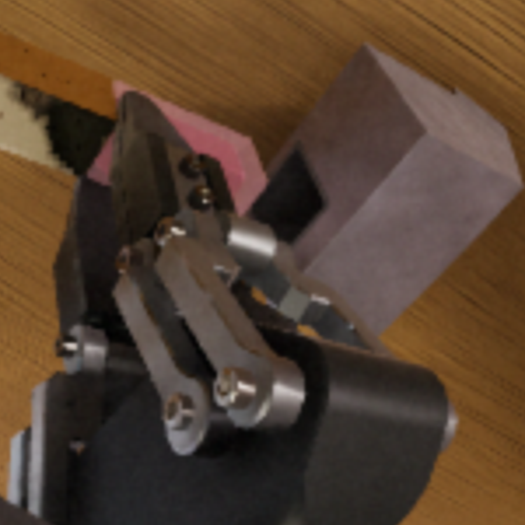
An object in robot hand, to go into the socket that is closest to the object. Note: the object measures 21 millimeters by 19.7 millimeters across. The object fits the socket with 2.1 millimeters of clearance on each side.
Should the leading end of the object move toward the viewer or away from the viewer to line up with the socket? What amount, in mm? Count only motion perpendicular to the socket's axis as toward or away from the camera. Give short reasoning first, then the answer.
Leading end at (241, 185), socket at (285, 205)
Gap along the axis ≈ 9.4 mm
Pushed straight in, it lands at (267, 195)
Its miss has a component of 20.5 px away from the viewer
Scale that way ≈ 1.96 px/mm
Offset = 20.5 / 1.96 = 10.5 mm
=> 10.5 mm toward
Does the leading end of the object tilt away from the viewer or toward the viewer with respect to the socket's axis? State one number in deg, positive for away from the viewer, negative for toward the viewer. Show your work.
If it were straight, the object would be seen about 59° from end-on
It's seen about 60° from end-on
Its back end leans 60 - 59 = 1° away from the viewer, so its leading end points toward the viewer
=> -1
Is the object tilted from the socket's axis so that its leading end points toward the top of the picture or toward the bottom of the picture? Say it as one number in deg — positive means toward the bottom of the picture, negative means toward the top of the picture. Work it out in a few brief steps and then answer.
Leading end at (241, 185)
50 mm back along its center line: (83, 121)
If it were straight, that would be at (83, 124)
The difference has a component of 2.6 px toward the top of the picture
At about 3.92 px/mm, that's 2.6 / 3.92 = 0.7 mm
Its back end leans asin(0.7 / 50) = 1° that way, so its leading end points toward the bottom of the picture
=> 1
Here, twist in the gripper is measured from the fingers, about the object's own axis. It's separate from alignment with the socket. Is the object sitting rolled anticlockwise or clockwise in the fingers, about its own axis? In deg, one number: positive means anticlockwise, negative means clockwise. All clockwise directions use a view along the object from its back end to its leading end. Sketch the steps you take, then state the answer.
Across its leading end, its midline runs from (222, 209) to (261, 159)
Square in the fingers, that would run from (222, 209) to (261, 160)
So it's rolled about 0°
=> 0
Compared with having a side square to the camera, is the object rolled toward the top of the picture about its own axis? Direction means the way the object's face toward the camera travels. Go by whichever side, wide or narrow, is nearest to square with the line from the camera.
No
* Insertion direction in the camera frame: [0.84, 0.30, 0.46]
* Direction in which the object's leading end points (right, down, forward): [0.84, 0.31, 0.45]
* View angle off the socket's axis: 56°
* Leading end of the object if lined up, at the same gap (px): (258, 195)
